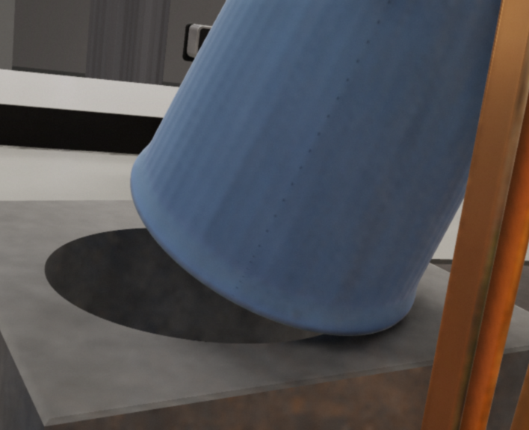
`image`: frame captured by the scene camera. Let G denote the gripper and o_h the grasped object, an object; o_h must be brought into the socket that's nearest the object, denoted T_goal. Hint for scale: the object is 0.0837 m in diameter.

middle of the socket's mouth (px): [205, 274]
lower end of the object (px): [276, 224]
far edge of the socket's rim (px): [217, 231]
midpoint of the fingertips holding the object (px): [446, 0]
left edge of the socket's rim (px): [51, 253]
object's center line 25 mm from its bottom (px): [316, 149]
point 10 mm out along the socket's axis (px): [210, 240]
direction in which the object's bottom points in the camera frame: [-0.39, 0.78, 0.49]
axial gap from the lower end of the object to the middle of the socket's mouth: 16.3 mm
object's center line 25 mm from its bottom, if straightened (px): [290, 134]
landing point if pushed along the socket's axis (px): [268, 280]
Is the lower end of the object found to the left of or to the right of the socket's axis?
right
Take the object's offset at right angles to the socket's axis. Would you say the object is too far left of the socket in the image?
No
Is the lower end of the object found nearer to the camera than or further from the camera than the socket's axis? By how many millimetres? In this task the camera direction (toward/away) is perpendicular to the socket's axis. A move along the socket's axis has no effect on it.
2.2 mm further
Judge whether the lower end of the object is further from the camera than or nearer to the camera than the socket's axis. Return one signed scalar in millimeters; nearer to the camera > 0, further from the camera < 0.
-2.2
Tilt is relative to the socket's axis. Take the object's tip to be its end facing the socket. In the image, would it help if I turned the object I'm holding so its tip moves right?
Yes
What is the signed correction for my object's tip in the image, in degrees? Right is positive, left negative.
16°
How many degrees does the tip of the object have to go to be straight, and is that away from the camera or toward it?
16°, toward the camera
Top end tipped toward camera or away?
toward
